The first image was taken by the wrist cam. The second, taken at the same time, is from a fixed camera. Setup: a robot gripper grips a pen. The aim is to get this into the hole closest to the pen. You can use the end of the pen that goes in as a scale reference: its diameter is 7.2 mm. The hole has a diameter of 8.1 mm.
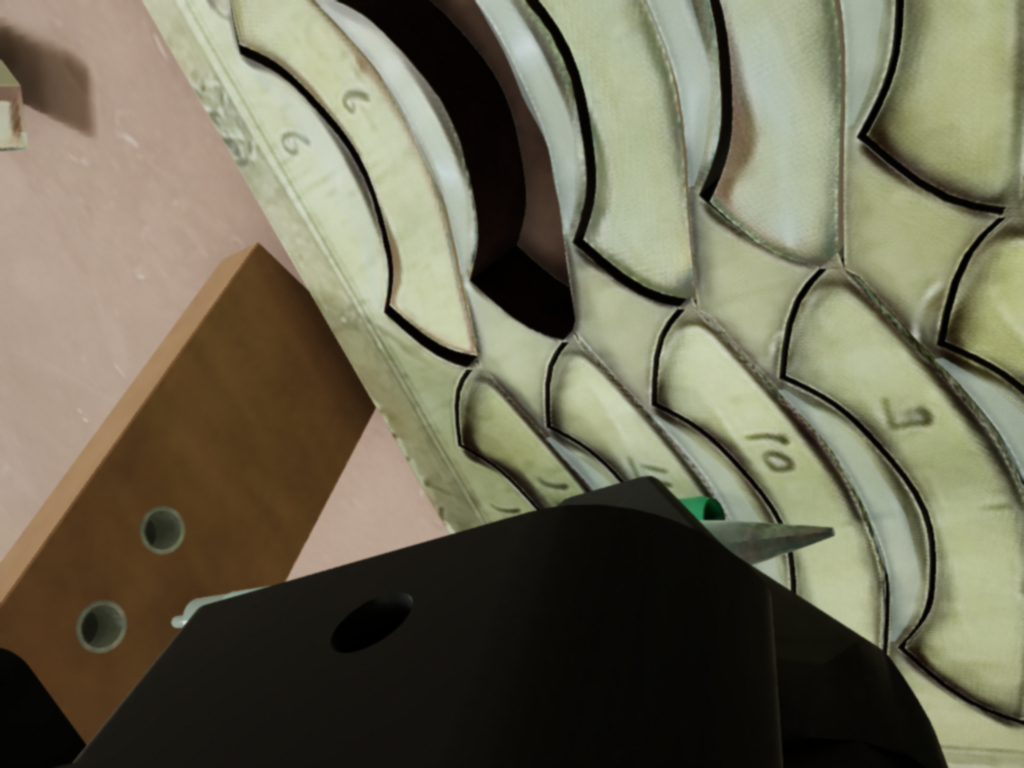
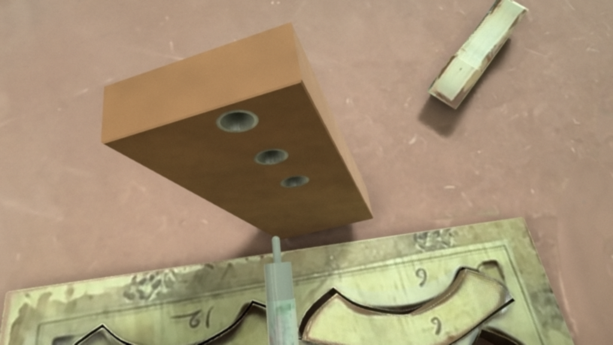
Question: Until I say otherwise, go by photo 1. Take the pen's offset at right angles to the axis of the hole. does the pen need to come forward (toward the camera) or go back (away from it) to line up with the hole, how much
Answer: forward, 3 mm
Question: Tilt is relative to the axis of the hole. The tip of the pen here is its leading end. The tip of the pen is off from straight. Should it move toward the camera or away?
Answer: away
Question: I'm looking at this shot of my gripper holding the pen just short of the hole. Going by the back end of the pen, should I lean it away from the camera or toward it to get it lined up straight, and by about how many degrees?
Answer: Toward the camera, 9°
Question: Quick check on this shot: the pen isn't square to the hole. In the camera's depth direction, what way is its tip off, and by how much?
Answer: Toward the camera, 9°
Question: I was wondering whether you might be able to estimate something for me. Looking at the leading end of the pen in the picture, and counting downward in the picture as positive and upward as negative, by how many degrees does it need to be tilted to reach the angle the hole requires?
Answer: -3°
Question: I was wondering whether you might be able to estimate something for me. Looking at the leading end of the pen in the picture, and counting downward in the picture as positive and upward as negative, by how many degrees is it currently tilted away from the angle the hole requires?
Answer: +3°
